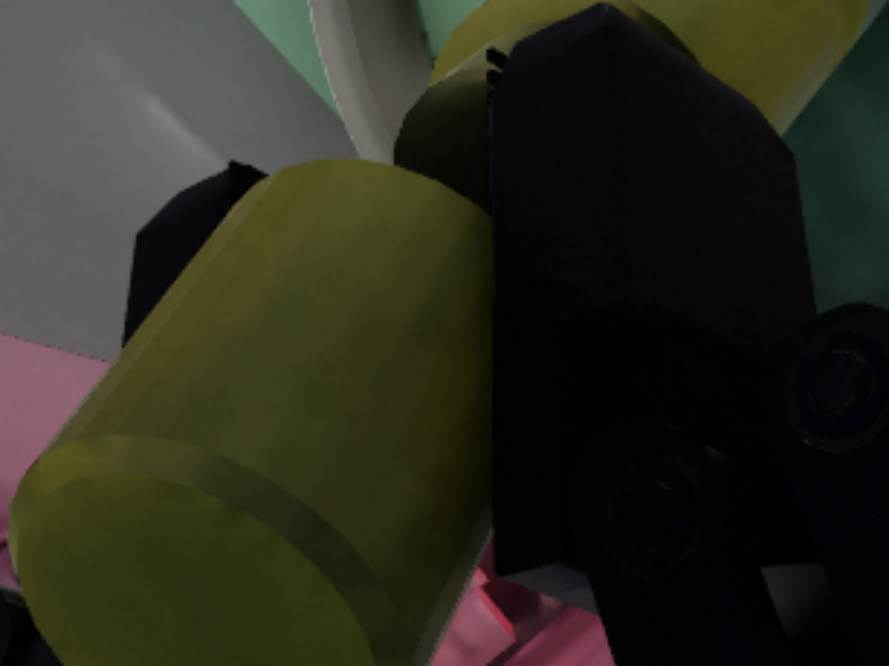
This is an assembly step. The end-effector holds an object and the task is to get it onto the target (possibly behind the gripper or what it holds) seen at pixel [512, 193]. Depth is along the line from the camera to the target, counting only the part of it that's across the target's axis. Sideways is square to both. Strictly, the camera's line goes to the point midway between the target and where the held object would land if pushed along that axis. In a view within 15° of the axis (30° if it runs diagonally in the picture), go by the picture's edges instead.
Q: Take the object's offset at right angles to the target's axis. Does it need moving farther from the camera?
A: No.

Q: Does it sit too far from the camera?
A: Yes.

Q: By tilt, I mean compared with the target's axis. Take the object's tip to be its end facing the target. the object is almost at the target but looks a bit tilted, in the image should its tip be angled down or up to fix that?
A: its tip should be angled down.
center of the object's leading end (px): (385, 316)
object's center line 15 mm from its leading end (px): (273, 497)
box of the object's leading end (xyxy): [216, 158, 564, 461]
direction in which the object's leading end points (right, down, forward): [0.39, -0.51, 0.77]
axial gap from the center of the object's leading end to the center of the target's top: 13 mm
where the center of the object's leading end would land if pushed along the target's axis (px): (480, 226)
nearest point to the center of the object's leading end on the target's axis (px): (419, 281)
